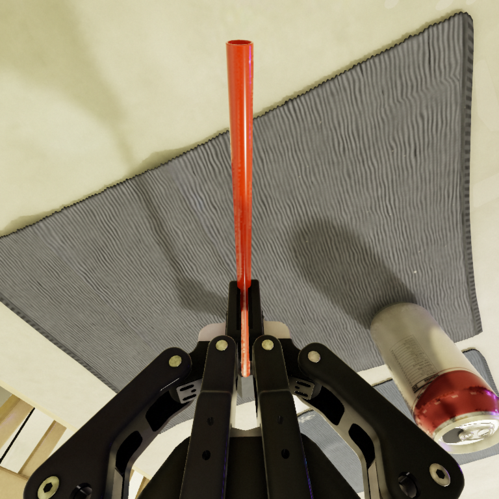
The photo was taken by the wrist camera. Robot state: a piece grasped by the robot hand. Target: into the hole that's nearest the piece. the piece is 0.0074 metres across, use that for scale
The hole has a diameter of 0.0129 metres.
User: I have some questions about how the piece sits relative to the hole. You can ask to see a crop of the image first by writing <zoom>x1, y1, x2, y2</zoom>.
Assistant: <zoom>190, 330, 290, 430</zoom>
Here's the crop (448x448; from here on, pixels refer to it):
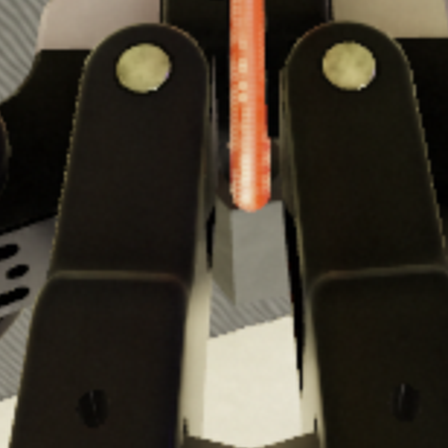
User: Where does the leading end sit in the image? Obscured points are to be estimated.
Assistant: (250, 191)
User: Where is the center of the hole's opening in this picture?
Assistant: (250, 160)
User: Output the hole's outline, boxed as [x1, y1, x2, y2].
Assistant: [218, 132, 282, 189]
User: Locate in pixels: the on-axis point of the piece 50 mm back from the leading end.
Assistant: (248, 75)
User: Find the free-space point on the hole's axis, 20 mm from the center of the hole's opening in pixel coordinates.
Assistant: (248, 93)
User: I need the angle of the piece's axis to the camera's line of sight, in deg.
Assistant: 20 degrees
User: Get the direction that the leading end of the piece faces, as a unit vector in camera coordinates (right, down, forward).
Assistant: [0.00, 0.70, 0.72]
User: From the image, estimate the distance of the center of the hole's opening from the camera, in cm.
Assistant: 26.6 cm
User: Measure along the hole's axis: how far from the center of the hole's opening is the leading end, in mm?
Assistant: 3.4 mm
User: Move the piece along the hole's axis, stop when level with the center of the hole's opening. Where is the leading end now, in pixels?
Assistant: (251, 201)
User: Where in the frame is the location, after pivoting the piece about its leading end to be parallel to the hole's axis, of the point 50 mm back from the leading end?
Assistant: (244, 8)
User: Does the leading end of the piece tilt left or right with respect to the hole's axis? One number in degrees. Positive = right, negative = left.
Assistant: 0
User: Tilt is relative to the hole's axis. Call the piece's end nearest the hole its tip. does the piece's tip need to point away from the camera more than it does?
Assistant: no
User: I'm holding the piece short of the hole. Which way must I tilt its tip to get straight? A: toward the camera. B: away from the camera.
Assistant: A
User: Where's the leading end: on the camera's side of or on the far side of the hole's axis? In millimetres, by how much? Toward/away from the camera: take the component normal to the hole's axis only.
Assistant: camera's side, 9.2 mm
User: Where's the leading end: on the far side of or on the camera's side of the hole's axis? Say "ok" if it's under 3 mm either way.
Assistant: camera's side
